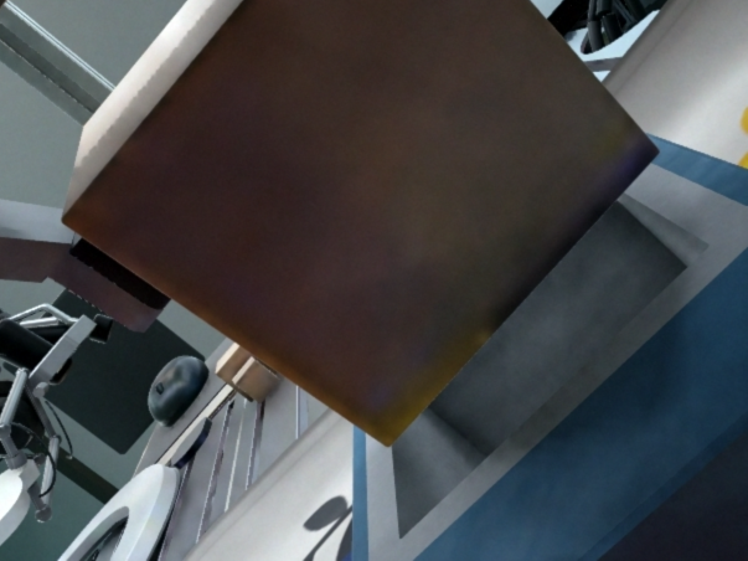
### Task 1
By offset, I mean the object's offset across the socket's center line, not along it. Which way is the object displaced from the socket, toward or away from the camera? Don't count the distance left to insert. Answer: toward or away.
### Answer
away

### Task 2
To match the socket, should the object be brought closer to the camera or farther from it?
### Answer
Closer

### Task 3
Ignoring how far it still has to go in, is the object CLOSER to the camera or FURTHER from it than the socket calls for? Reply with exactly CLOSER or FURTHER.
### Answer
FURTHER

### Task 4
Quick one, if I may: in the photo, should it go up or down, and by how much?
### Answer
Down, 4.3 mm

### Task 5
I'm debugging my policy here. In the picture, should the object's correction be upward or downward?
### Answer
Downward

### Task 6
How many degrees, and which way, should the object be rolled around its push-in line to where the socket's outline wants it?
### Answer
7° clockwise.

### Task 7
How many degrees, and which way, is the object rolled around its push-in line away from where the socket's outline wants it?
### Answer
7° counterclockwise.

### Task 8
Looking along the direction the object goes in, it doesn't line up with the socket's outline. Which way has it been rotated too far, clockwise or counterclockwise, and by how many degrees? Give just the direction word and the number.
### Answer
counterclockwise 7

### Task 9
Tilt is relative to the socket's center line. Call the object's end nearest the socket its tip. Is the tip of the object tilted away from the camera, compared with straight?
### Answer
Yes

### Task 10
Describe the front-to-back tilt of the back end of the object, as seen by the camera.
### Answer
Leaning toward the camera

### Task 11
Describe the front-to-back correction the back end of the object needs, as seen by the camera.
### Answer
Leaning away from the camera
